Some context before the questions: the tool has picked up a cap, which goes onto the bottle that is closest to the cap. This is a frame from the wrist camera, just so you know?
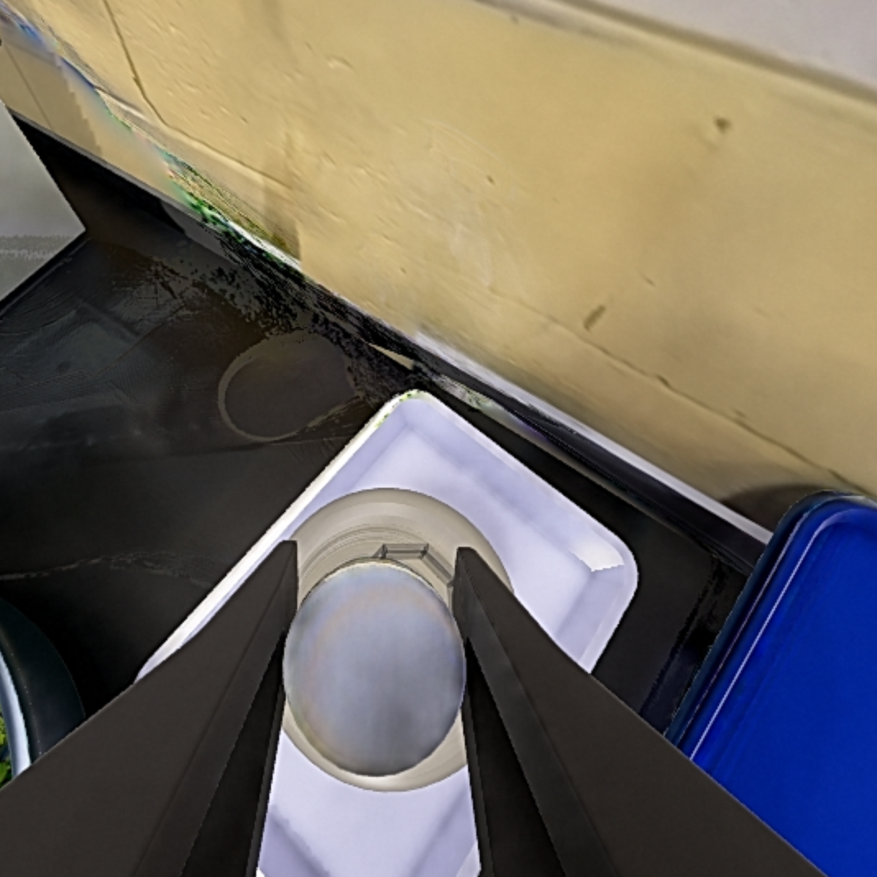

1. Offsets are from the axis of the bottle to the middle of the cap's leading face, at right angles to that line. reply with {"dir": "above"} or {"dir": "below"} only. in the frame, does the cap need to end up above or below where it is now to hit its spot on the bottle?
{"dir": "above"}
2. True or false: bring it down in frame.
False
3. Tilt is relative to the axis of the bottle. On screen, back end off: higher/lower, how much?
Lower, 4°
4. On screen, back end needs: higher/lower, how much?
Higher, 4°
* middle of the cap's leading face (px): (373, 652)
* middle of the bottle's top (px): (408, 603)
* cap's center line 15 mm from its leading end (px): (374, 660)
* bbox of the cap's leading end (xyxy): [287, 559, 459, 760]
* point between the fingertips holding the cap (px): (375, 569)
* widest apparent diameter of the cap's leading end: 201 px
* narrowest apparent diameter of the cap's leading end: 172 px
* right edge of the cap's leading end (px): (459, 652)
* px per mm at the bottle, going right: 4.7
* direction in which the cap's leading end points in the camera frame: [0.01, 0.45, 0.89]
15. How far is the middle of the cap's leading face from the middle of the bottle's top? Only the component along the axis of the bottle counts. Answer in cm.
Unclear when looking along the axis: probably 0 to 1.4 cm. A look from the side would settle it.
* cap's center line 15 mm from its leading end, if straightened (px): (375, 653)
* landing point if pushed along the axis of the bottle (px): (372, 652)
